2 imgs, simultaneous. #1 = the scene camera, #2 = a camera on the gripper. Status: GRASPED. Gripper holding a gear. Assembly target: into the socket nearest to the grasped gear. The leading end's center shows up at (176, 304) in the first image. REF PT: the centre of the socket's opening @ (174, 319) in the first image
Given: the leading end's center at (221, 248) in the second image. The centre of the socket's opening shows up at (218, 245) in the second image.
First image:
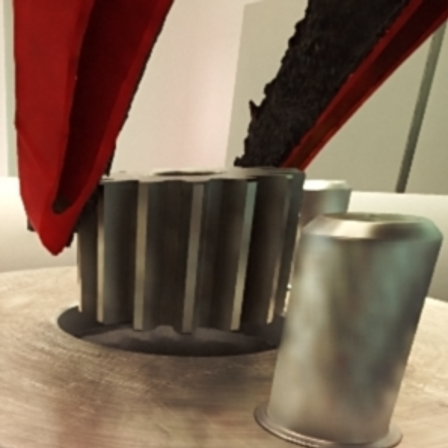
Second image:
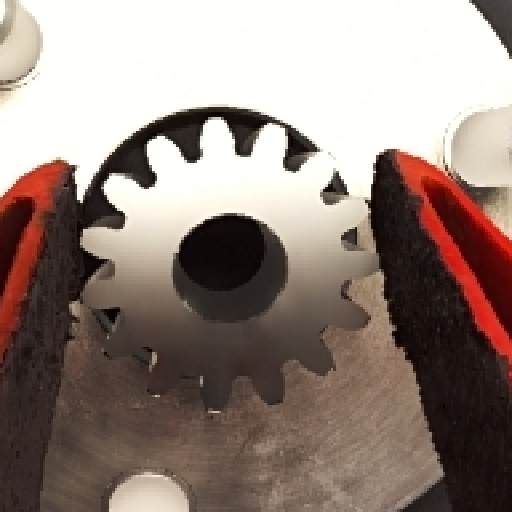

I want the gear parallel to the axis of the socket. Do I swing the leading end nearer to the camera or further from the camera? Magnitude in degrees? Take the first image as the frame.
2° nearer

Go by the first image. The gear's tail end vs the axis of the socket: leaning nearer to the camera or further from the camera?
nearer
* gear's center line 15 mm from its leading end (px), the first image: (182, 230)
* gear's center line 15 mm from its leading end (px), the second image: (226, 259)
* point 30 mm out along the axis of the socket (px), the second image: (237, 268)
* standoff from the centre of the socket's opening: 0.0032 m
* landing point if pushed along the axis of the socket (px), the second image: (219, 246)
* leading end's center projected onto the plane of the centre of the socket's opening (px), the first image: (175, 319)
